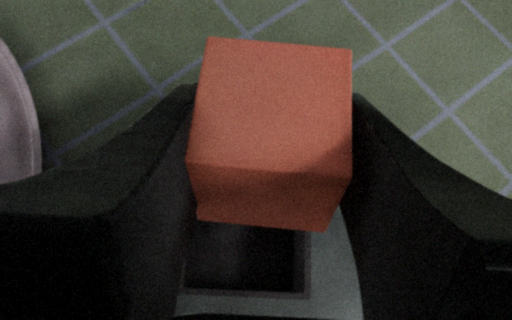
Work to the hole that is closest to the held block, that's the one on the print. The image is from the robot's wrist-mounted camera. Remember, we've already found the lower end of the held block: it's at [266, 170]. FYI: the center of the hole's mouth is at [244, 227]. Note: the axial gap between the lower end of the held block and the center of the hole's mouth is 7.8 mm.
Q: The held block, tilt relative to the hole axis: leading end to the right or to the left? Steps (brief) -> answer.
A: Leading end at [266, 170]
30 mm back along its center line: [272, 112]
If it were straight, that would be at [280, 131]
The difference has a component of 6.7 px to the left
At about 4.31 px/mm, that's 6.7 / 4.31 = 1.6 mm
Its top leans asin(1.6 / 30) = 3° that way, so its leading end points to the right
So: right

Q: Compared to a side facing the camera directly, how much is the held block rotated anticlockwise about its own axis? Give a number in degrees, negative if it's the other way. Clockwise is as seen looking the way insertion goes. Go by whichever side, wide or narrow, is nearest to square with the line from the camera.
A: 1

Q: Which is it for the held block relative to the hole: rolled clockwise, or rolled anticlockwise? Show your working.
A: Across its leading end, its midline runs from [206, 164] to [327, 176]
Matched to the hole, that would run from [206, 168] to [327, 172]
So it's rolled about 4° clockwise
So: clockwise

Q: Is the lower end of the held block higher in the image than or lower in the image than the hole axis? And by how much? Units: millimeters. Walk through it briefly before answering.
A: Leading end at [266, 170], hole at [244, 227]
Gap along the axis ≈ 7.8 mm
Pushed straight in, it lands at [264, 178]
Its miss has a component of 50.0 px toward the top of the picture
Scale that way ≈ 3.24 px/mm
Offset = 50.0 / 3.24 = 15.4 mm
So: higher, 15.4 mm

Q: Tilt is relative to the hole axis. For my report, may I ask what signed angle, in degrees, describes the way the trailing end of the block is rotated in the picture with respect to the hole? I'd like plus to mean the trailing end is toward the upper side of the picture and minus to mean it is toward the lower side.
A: +9°

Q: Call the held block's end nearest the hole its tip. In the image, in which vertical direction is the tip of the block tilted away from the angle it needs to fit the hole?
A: Down

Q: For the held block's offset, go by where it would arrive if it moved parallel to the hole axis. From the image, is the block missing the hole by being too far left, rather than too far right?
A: No

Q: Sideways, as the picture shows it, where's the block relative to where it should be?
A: Too far right

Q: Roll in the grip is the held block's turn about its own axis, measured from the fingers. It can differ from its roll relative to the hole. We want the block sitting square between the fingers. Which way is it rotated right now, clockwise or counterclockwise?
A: Right now it's rotated clockwise, by 2°.

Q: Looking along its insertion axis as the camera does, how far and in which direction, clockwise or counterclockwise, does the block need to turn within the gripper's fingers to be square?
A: It needs to turn 2° counterclockwise in the fingers.
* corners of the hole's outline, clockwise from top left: [188, 166], [305, 173], [304, 293], [177, 287]
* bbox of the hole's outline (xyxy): [177, 166, 305, 293]
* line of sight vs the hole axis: 11 deg
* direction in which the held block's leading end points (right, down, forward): [-0.03, 0.47, 0.88]
